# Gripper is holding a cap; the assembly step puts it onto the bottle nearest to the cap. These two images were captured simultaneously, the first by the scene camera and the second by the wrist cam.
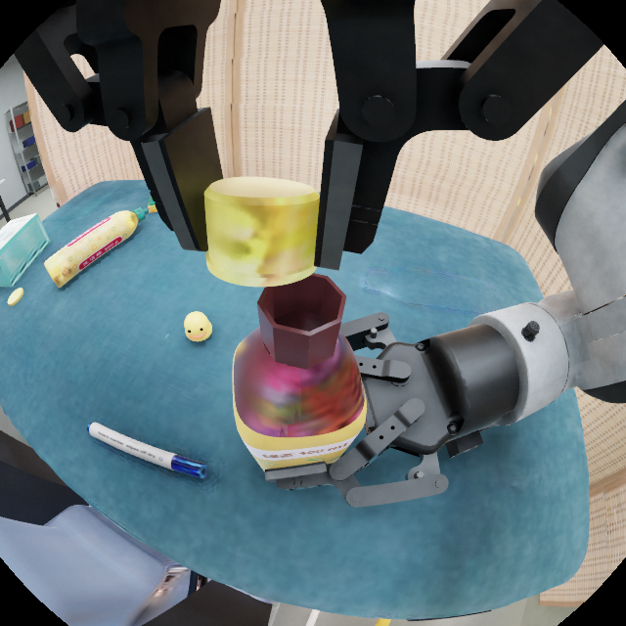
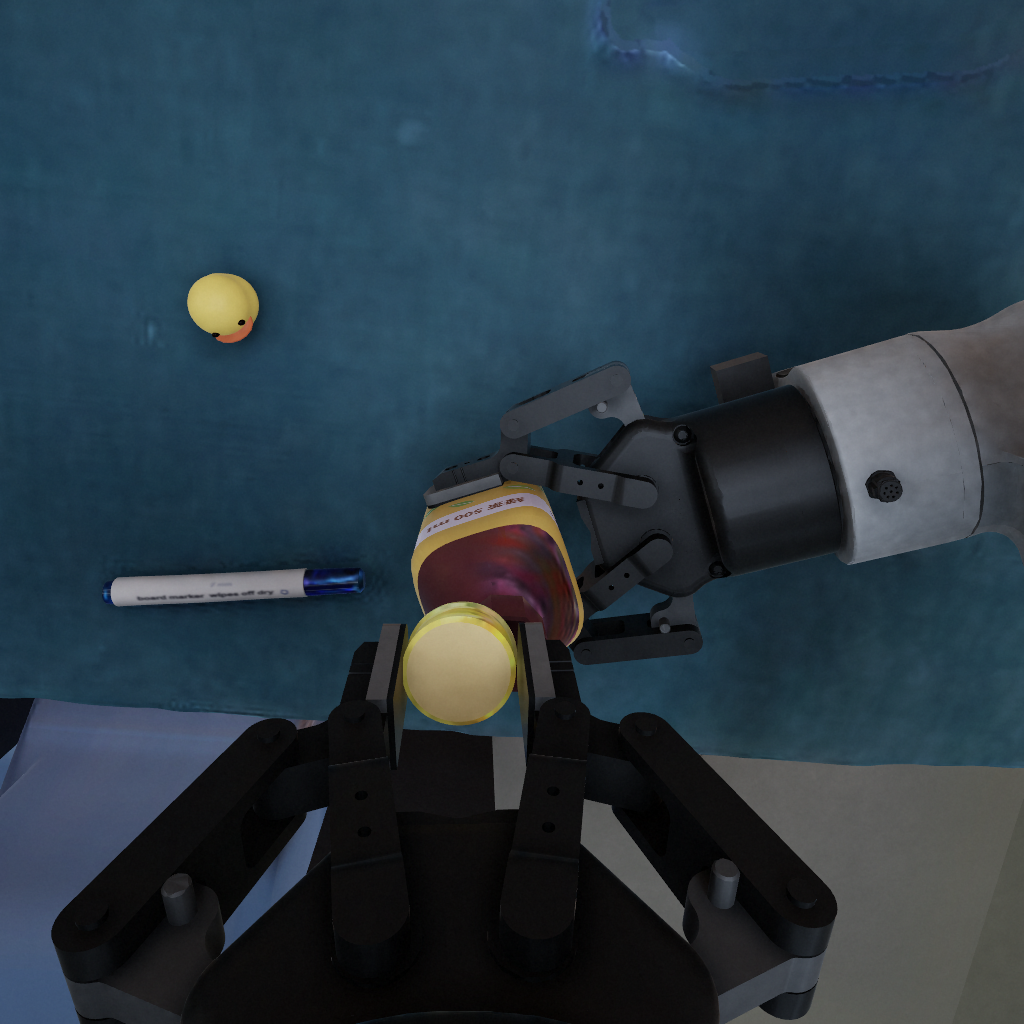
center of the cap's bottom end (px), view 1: x=261, y=260
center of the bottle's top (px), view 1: x=303, y=299
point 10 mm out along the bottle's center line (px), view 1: x=304, y=274
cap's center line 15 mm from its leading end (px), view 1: x=262, y=212
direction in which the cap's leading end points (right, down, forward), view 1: [-0.10, 0.80, 0.59]
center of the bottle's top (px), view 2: x=506, y=654
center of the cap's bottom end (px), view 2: x=462, y=654
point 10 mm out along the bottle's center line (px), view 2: x=507, y=668
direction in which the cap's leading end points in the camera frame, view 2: [-0.05, -0.02, 1.00]
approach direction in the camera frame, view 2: [-0.05, -0.23, 0.97]
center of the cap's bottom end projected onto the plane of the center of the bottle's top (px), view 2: x=462, y=642
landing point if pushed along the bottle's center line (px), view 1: x=263, y=283

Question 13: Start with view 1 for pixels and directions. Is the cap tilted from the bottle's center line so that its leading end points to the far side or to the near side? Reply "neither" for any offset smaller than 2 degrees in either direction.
near side

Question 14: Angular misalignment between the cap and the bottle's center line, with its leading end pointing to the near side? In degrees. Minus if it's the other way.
11.9

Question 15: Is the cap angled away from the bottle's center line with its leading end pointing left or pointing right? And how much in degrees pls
3.0 degrees left

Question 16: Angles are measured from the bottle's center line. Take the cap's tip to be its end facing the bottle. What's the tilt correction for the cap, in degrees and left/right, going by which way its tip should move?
3.0° right

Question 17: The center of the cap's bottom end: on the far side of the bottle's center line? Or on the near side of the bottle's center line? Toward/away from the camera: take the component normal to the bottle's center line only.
far side

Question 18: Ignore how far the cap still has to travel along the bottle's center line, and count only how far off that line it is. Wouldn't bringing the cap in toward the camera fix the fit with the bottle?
Yes
